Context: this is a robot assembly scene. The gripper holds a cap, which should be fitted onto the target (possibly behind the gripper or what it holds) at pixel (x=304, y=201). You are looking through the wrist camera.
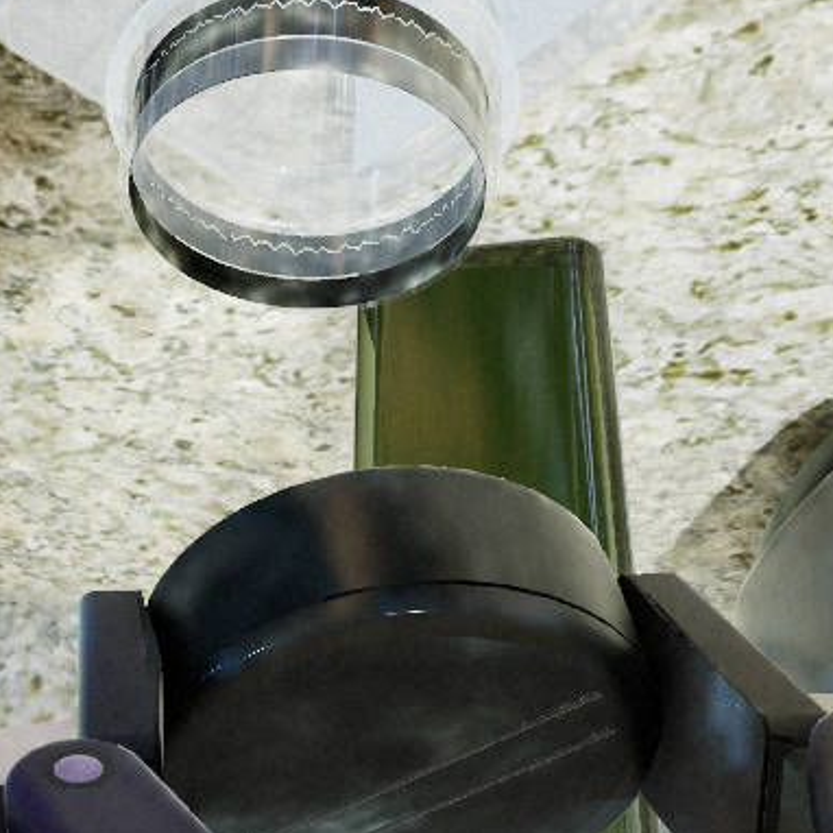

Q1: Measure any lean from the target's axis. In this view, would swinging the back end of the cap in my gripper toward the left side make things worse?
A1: No
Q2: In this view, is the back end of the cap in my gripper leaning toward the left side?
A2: No
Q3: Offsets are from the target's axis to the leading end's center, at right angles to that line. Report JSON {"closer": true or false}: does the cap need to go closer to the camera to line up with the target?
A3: {"closer": true}
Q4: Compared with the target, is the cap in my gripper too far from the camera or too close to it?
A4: It's too far from the camera.
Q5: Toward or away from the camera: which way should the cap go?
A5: Toward the camera
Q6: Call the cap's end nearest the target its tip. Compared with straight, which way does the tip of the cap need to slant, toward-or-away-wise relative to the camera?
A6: Toward the camera
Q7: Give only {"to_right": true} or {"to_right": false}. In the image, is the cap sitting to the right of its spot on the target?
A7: {"to_right": true}
